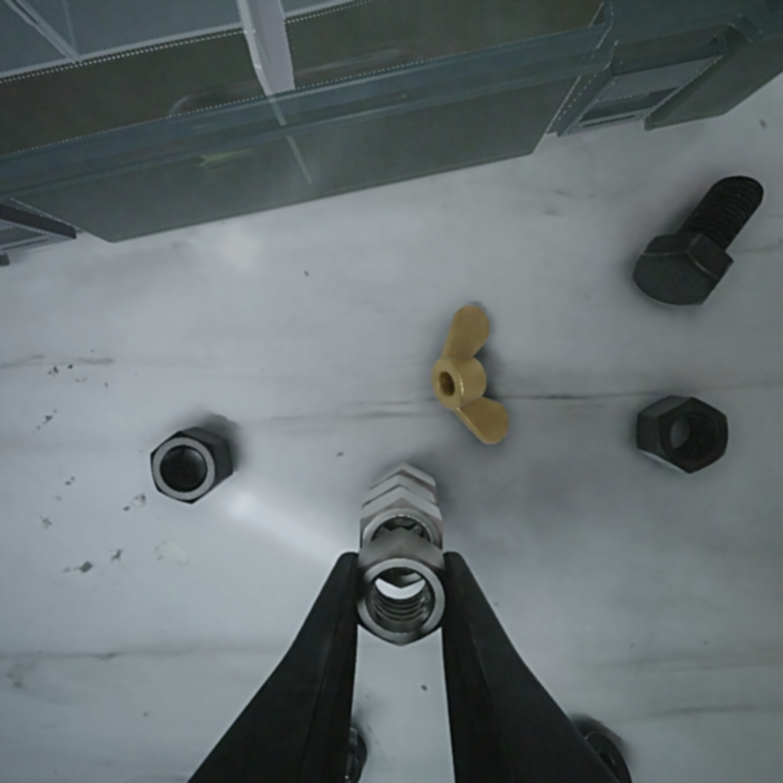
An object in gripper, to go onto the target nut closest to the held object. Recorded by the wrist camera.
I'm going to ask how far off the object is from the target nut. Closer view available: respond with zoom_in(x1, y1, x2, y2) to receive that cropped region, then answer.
zoom_in(250, 440, 500, 690)
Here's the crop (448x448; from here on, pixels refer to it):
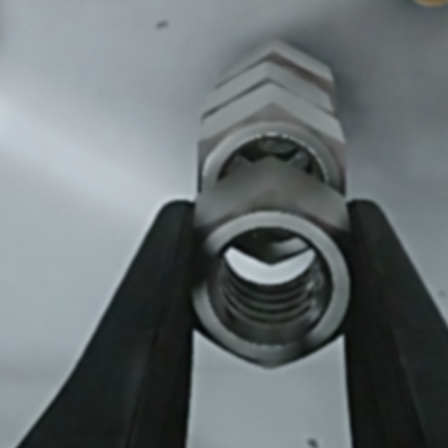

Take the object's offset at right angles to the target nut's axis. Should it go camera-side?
Yes.

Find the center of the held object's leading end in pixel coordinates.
(270,234)

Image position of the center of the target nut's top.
(270,189)

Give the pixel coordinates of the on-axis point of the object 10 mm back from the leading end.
(270,277)

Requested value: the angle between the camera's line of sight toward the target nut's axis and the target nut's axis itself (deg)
26.8

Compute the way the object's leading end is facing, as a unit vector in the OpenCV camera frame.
[0.03, -0.10, 1.00]

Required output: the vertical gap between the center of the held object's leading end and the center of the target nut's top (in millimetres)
1.1

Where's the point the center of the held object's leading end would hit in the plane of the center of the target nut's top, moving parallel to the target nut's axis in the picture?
(270,230)
